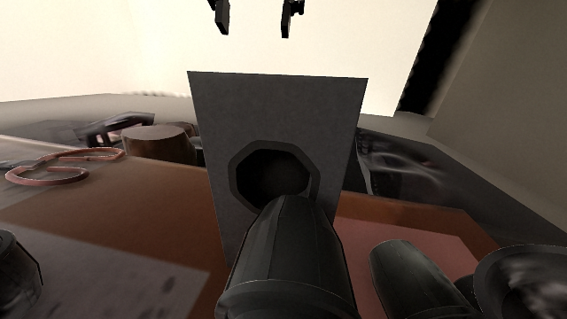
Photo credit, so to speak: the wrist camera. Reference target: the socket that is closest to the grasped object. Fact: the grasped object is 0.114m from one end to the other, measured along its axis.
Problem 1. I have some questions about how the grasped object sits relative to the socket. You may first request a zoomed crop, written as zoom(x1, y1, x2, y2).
zoom(190, 49, 460, 319)
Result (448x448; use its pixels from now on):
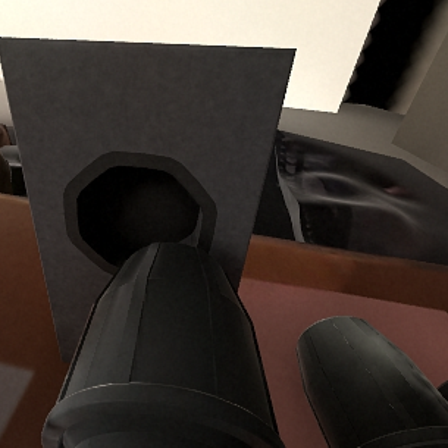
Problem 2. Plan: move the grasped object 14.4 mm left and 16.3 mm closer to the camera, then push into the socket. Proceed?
Yes. It's already straight, so go ahead.
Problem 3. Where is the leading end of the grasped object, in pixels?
(172, 279)
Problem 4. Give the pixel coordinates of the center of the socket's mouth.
(137, 224)
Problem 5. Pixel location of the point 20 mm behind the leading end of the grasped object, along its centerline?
(169, 336)
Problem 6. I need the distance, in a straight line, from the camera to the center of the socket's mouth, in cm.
9.2 cm
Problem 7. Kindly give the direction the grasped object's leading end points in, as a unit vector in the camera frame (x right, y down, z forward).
[0.11, -0.46, 0.88]
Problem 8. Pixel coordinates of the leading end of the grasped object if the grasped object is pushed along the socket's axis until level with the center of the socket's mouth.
(173, 267)
